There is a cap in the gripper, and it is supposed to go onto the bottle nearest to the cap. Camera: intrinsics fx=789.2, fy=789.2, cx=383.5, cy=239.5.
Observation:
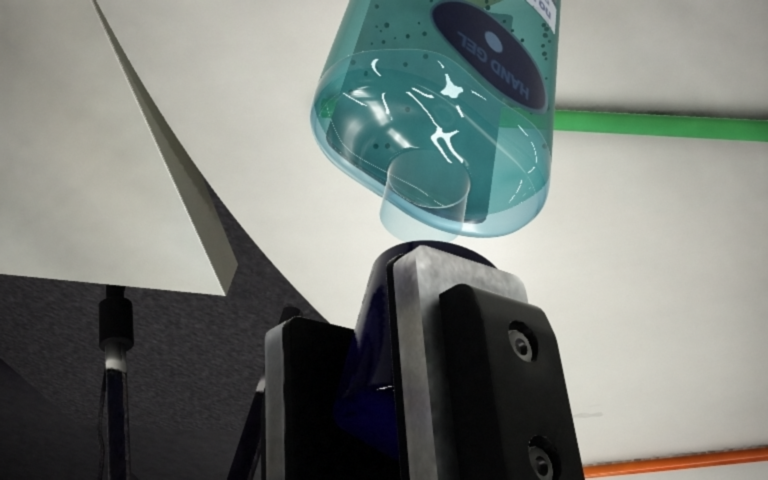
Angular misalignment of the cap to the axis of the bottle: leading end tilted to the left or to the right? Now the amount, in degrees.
Right, 1°
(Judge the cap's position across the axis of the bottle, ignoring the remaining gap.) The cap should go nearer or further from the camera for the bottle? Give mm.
Further, 2.2 mm.
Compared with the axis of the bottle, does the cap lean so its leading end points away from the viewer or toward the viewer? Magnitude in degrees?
Away, 1°
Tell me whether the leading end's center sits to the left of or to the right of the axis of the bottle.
Right
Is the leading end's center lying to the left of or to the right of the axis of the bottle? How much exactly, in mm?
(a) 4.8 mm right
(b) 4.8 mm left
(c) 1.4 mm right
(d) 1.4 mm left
a
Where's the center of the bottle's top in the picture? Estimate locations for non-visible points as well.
(430, 178)
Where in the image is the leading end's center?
(438, 284)
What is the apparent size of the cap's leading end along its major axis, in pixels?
138 px
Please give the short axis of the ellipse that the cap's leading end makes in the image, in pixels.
82 px
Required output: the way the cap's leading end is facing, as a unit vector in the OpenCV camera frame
[0.19, -0.75, 0.63]
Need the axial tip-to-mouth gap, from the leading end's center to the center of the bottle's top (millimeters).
24.9 mm
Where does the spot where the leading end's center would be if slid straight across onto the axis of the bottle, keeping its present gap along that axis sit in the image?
(408, 286)
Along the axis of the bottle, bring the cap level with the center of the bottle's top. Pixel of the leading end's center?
(457, 175)
